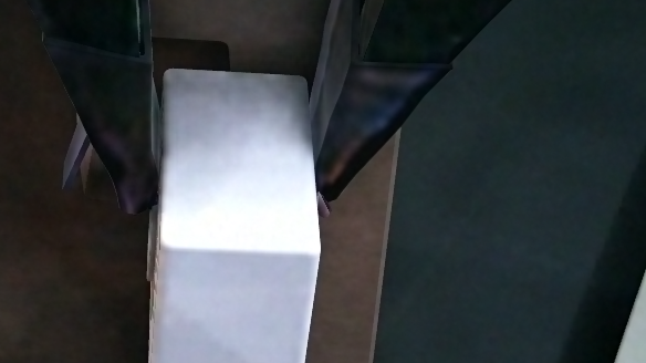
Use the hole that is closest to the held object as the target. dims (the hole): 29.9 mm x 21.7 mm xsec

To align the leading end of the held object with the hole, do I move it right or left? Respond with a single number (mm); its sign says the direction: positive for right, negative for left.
-10.7

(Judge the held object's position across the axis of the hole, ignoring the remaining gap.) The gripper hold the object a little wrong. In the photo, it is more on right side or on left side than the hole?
Right side

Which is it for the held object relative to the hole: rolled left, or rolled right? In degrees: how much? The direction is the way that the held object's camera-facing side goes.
right, 2°

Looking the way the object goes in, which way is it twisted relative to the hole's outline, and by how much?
Clockwise, 2°

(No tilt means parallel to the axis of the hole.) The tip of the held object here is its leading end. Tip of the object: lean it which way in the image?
Right

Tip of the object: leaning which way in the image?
Left

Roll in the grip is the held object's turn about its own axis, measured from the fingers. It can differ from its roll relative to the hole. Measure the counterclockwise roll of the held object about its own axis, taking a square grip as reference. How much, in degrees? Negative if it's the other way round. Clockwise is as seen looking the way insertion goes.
1

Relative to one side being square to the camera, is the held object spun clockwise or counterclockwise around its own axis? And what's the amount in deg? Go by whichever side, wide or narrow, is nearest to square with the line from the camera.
clockwise, 6°

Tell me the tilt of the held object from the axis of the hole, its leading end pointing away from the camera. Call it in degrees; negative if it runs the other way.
3

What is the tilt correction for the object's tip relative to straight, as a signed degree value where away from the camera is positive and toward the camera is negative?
-3°

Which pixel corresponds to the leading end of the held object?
[227, 154]

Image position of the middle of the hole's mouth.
[153, 123]

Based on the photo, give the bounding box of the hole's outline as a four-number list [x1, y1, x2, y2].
[75, 32, 235, 207]

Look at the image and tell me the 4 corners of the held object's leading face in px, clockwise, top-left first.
[163, 64], [308, 72], [286, 238], [151, 231]

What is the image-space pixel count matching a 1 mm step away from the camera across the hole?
5.5

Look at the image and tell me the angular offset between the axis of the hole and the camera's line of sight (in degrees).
39°

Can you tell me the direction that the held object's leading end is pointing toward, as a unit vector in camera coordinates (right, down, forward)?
[-0.01, -0.61, 0.79]

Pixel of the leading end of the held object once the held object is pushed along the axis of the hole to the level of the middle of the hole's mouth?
[229, 131]

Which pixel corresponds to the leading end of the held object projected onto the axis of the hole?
[150, 146]

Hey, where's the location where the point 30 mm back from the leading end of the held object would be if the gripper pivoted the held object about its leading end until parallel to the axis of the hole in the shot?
[214, 305]

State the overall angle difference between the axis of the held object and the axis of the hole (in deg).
5°
